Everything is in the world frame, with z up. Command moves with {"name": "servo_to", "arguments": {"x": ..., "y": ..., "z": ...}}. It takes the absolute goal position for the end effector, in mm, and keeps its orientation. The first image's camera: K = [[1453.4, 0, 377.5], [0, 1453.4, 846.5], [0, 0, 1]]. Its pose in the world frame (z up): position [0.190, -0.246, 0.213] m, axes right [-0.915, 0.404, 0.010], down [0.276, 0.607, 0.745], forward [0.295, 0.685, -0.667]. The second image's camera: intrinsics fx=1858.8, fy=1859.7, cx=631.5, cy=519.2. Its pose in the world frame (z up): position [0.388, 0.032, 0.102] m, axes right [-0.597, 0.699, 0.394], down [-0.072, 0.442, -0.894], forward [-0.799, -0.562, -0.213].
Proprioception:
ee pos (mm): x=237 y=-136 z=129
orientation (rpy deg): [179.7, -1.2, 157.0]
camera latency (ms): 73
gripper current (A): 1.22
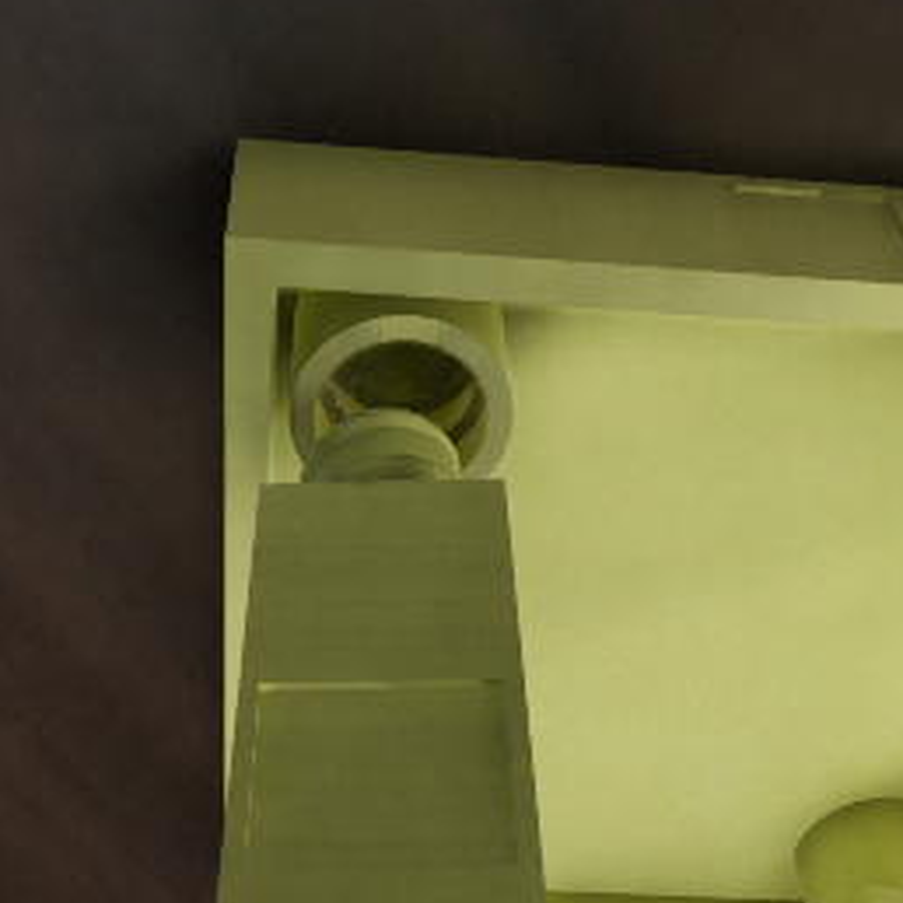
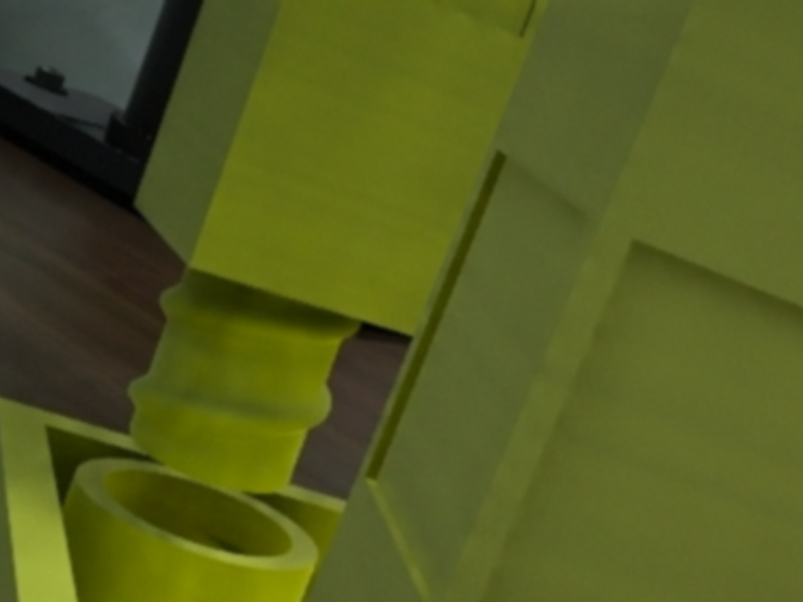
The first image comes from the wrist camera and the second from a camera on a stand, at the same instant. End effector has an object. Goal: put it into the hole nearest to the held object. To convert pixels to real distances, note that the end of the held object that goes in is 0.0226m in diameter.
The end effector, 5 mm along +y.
{"name": "servo_to", "arguments": {"x": 237, "y": -131, "z": 129}}
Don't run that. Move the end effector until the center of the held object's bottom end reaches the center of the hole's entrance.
{"name": "servo_to", "arguments": {"x": 234, "y": -138, "z": 121}}
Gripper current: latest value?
1.22 A
